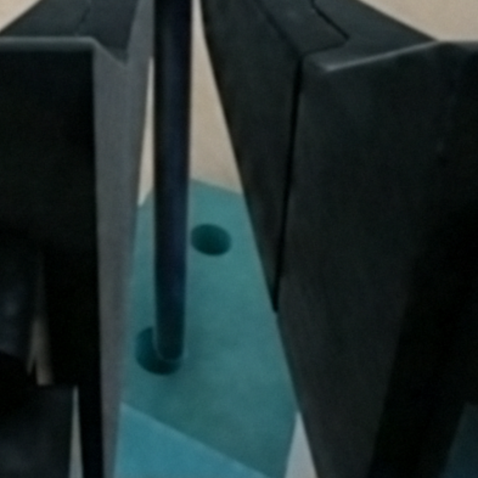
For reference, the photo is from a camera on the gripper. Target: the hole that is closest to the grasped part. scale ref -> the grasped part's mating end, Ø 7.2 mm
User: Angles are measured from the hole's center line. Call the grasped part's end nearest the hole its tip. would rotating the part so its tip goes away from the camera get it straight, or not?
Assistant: no

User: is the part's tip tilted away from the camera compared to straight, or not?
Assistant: yes

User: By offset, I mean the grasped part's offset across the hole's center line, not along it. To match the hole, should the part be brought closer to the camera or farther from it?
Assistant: Farther

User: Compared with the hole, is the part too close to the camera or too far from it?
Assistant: Too close

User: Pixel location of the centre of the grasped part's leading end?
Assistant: (169, 350)

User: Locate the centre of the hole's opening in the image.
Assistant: (159, 349)

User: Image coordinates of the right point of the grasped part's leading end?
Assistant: (185, 352)

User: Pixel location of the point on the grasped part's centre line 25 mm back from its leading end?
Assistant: (170, 248)

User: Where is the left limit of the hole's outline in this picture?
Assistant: (132, 346)

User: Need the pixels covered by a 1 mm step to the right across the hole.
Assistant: 4.8

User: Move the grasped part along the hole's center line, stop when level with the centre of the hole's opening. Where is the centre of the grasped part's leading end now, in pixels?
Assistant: (169, 358)

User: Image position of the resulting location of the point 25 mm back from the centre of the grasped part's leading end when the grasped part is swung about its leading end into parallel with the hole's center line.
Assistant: (171, 242)
